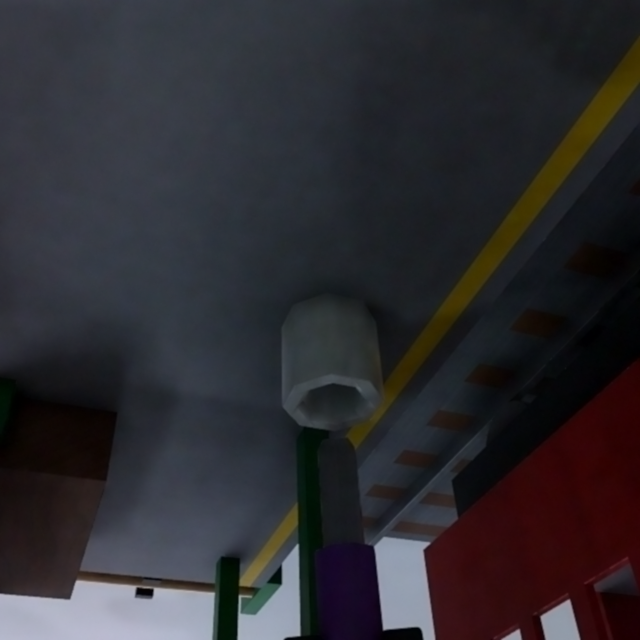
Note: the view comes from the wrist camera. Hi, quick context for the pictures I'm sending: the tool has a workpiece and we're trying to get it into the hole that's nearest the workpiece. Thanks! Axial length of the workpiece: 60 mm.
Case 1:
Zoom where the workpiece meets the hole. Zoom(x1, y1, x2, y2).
zoom(190, 370, 420, 600)
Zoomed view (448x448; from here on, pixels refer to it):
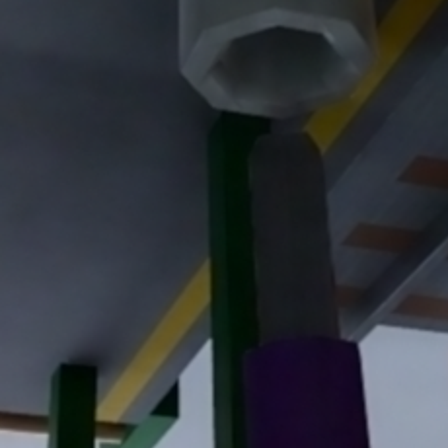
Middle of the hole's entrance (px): (279, 67)
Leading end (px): (285, 142)
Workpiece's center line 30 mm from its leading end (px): (307, 413)
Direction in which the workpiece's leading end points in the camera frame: [-0.06, -0.82, 0.57]
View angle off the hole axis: 56.4 degrees
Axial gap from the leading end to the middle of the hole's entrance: 10.7 mm
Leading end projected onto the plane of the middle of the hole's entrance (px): (280, 63)
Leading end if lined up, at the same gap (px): (284, 146)
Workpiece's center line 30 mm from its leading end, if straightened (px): (301, 404)

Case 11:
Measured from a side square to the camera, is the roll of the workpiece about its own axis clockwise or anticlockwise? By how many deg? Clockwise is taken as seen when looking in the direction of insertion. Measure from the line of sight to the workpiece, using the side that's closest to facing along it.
Anticlockwise, 3.6 degrees

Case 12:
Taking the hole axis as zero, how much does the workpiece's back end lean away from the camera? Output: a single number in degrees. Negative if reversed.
5.4

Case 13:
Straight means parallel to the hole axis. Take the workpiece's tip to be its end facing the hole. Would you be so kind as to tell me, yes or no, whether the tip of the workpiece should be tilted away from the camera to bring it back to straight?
Yes

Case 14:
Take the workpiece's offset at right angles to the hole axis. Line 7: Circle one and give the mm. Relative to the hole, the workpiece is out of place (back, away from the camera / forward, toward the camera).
Forward, toward the camera, 0.7 mm
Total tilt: 5.4 degrees
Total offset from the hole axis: 0.7 mm
